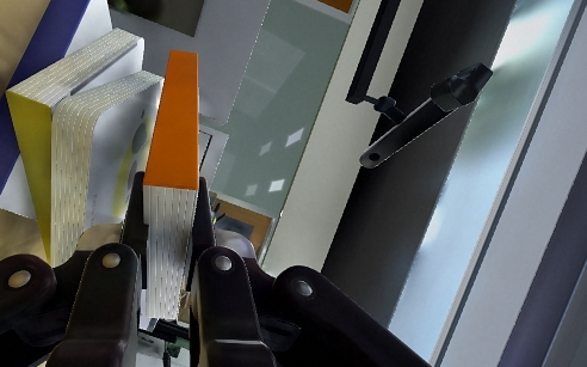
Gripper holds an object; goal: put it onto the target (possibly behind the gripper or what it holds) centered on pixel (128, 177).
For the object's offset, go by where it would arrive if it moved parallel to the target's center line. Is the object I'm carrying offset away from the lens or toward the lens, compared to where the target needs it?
It's offset toward the lens.
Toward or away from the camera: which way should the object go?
Away from the camera
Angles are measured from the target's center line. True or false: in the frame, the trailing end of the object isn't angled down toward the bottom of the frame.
True
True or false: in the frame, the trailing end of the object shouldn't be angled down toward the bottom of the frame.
False
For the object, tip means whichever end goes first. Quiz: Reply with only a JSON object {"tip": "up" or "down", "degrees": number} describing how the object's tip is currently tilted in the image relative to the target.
{"tip": "down", "degrees": 14}
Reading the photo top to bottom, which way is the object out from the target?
Toward the top
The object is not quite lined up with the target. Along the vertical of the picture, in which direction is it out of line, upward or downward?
Upward
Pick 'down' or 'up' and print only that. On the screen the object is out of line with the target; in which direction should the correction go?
down
